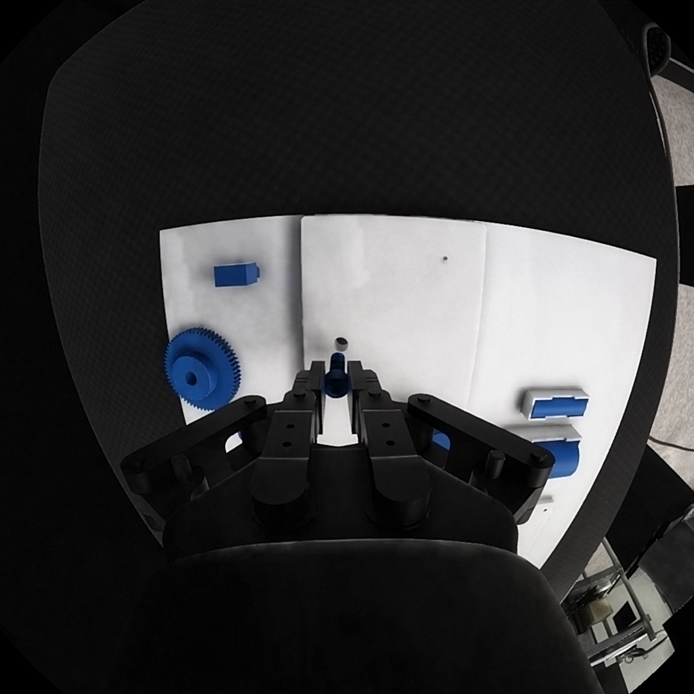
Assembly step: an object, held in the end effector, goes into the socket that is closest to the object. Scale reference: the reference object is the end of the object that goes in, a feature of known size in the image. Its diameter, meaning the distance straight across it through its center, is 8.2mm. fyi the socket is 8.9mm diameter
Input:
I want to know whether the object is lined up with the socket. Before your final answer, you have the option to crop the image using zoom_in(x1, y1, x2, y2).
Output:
zoom_in(300, 310, 400, 410)
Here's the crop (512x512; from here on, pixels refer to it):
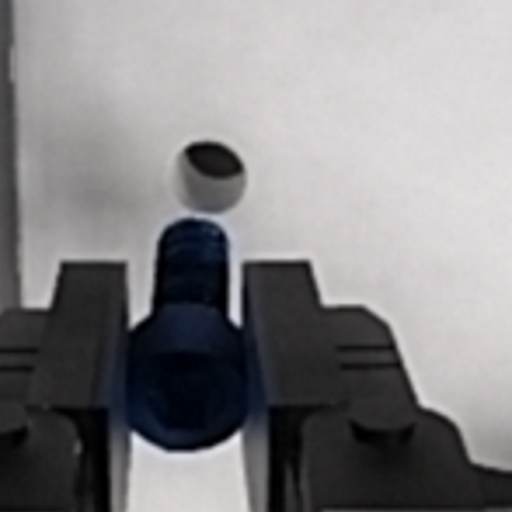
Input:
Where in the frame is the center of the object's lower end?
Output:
[193, 246]
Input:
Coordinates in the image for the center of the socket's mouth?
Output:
[206, 178]
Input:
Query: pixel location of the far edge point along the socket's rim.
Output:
[193, 212]
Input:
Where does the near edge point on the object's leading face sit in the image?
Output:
[206, 216]
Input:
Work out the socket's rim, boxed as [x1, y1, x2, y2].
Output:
[168, 140, 245, 214]
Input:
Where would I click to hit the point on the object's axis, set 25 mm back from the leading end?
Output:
[185, 383]
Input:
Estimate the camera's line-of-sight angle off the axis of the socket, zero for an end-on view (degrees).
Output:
19 degrees
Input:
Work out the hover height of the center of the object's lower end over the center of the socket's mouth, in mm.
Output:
11.0 mm
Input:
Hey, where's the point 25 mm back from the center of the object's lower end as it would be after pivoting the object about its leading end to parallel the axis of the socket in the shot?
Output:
[160, 335]
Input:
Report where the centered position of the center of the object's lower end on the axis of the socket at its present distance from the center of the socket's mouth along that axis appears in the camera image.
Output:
[194, 208]
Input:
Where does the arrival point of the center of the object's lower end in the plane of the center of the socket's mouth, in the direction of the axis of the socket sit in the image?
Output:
[205, 214]
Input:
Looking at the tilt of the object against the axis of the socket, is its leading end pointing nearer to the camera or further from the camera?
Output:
Nearer
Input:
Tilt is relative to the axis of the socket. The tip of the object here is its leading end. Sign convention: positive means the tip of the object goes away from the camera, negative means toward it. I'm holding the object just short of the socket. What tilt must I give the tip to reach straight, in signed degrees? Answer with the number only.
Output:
10
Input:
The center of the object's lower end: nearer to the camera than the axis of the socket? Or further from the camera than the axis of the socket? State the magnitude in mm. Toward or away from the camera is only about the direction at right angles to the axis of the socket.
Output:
Further, 4.3 mm
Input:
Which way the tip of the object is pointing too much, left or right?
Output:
It points too much to the left.
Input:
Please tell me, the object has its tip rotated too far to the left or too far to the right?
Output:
Too far to the left.
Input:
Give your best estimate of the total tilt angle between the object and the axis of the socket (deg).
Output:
13 degrees
